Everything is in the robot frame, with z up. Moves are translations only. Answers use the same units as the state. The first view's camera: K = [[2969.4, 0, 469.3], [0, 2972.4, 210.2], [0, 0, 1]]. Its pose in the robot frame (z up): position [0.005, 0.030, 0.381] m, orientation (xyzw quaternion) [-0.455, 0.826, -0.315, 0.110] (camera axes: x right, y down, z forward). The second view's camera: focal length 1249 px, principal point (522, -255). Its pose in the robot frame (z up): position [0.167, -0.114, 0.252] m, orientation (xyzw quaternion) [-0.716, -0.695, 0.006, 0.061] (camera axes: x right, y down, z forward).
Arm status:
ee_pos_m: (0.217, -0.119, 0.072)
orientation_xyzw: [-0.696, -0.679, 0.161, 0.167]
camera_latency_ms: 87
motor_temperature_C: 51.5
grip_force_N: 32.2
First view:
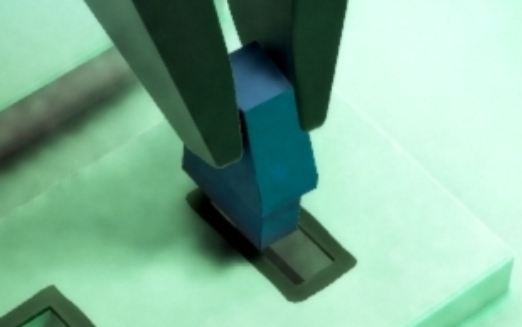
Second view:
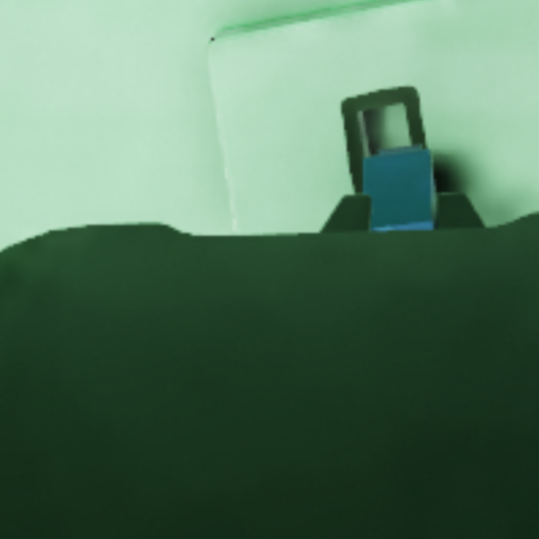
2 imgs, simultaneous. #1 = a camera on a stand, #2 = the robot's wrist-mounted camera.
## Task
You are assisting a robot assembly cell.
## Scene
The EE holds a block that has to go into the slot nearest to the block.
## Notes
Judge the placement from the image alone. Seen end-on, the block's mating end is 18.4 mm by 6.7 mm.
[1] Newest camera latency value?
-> 87 ms

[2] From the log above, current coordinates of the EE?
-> (0.217, -0.119, 0.072)
